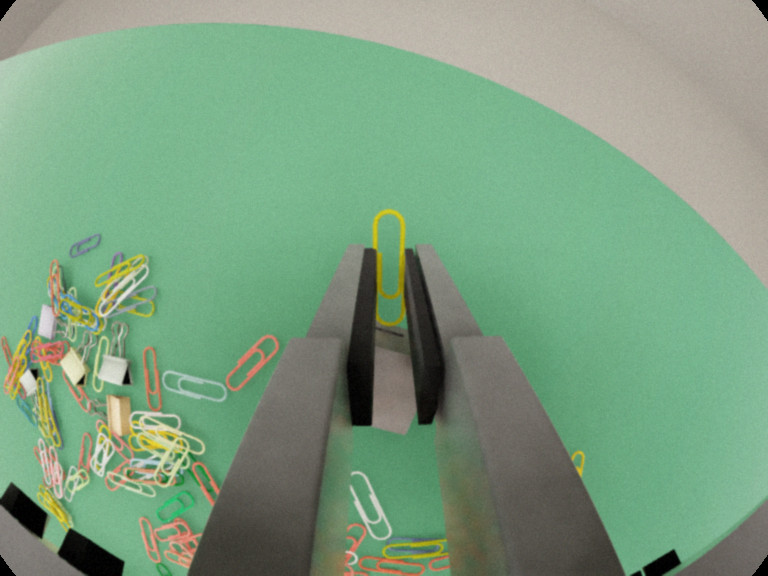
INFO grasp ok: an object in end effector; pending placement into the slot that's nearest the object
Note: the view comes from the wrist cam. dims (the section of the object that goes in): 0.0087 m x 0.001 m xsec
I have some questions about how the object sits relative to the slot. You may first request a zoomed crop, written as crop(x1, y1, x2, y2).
crop(340, 200, 500, 360)
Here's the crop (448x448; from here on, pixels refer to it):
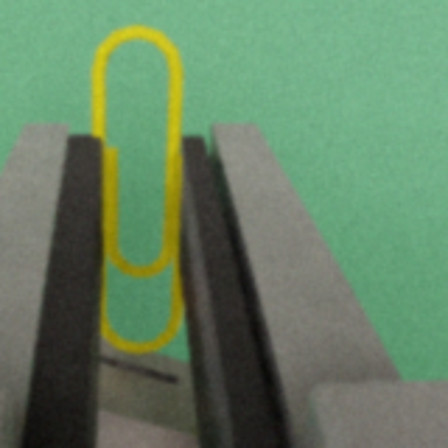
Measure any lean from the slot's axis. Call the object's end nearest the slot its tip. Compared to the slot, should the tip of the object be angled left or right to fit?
Left.
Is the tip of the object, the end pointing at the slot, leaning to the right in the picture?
Yes
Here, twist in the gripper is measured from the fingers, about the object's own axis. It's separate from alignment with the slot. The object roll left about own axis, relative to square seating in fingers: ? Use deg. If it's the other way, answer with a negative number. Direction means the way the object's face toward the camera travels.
3
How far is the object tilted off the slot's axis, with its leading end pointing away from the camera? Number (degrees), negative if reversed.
8
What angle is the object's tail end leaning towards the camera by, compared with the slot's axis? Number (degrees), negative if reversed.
8
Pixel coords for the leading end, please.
(137, 353)
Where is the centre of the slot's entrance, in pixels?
(136, 369)
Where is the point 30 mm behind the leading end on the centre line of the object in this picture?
(143, 56)
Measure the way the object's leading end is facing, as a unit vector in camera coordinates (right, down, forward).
[-0.01, 0.89, 0.46]
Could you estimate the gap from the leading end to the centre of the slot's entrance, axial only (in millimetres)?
1.4 mm
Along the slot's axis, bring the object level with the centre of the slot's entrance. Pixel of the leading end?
(133, 365)
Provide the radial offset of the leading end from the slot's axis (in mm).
0.6 mm
